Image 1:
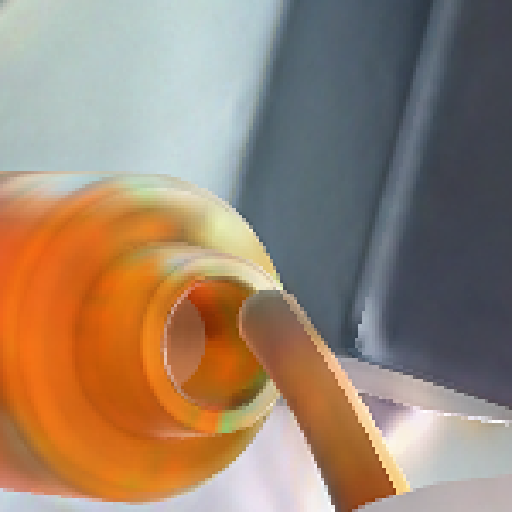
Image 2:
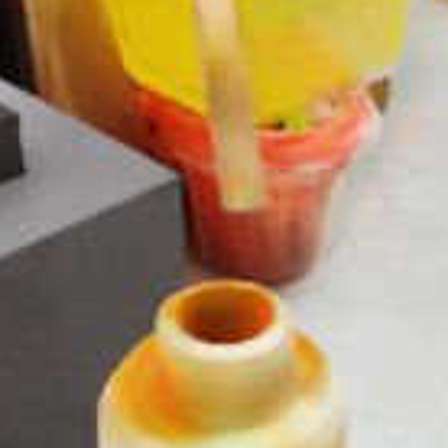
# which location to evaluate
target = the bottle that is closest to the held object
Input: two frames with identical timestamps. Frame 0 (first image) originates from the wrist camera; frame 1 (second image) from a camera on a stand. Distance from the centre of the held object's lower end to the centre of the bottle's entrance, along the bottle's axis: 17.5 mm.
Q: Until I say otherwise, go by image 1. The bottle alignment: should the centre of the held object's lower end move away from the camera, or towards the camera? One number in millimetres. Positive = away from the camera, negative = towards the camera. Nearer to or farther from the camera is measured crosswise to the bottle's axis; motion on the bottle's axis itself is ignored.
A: 4.2

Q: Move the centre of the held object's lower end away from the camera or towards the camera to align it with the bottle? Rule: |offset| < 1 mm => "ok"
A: Away

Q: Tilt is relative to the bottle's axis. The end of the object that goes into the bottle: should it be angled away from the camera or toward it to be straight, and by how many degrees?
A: Toward the camera, 21°

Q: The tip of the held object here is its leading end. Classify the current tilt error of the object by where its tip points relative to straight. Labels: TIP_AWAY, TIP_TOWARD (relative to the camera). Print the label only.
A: TIP_AWAY

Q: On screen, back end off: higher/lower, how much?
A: Lower, 16°

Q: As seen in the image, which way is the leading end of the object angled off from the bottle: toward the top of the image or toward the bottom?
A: top

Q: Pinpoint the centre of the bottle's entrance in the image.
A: x=221, y=344

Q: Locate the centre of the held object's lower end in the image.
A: x=269, y=317

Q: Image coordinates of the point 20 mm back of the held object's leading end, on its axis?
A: x=300, y=376

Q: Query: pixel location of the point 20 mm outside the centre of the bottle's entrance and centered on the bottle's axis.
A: x=314, y=350

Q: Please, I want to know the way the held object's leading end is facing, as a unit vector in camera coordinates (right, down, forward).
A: [-0.01, -0.27, 0.96]

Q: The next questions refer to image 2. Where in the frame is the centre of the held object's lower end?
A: x=247, y=210

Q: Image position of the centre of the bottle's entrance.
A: x=225, y=315

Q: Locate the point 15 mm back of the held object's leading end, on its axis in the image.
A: x=221, y=112

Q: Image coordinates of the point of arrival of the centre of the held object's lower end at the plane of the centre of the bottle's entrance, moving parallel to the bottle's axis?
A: x=247, y=299

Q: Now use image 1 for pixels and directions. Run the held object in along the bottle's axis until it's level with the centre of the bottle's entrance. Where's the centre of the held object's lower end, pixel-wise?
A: x=190, y=314
